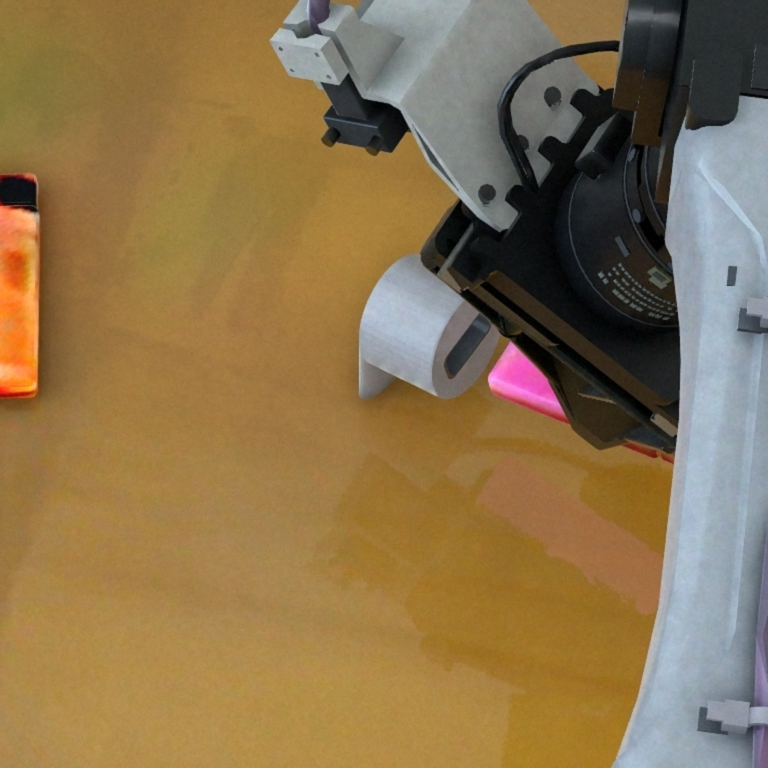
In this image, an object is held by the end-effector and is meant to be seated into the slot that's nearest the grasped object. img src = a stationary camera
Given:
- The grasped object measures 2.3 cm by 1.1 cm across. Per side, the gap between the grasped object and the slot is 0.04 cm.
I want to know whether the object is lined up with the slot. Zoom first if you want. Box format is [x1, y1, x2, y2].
[400, 270, 570, 440]
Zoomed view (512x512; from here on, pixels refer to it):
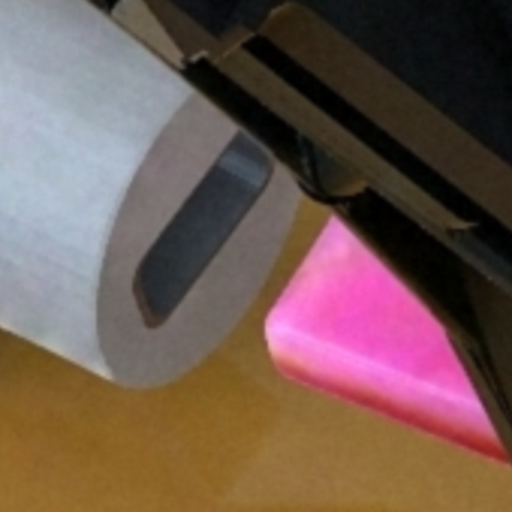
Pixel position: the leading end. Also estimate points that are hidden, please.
(309, 273)
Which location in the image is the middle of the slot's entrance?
(204, 222)
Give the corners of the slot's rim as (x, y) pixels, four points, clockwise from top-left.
(252, 115), (273, 173), (156, 328), (135, 272)
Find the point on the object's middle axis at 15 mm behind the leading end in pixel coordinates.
(424, 319)
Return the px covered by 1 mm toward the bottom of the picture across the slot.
8.8
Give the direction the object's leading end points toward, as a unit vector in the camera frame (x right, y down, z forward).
[-0.84, -0.34, 0.42]
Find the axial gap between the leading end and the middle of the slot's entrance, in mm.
16.4 mm
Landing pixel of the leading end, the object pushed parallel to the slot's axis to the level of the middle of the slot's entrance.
(192, 218)
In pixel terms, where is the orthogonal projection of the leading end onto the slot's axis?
(321, 277)
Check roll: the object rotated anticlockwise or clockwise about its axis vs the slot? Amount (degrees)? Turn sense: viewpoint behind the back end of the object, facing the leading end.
Clockwise, 2°
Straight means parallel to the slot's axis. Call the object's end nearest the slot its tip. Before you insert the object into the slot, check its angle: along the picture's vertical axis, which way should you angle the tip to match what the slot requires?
Up
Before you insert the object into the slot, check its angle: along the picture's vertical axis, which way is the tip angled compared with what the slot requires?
Down
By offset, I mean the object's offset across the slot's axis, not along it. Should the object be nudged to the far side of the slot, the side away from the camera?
Yes
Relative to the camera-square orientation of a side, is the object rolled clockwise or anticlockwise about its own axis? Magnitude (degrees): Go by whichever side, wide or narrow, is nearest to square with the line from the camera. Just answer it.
Clockwise, 27°
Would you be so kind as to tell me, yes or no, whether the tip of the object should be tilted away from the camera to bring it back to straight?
Yes
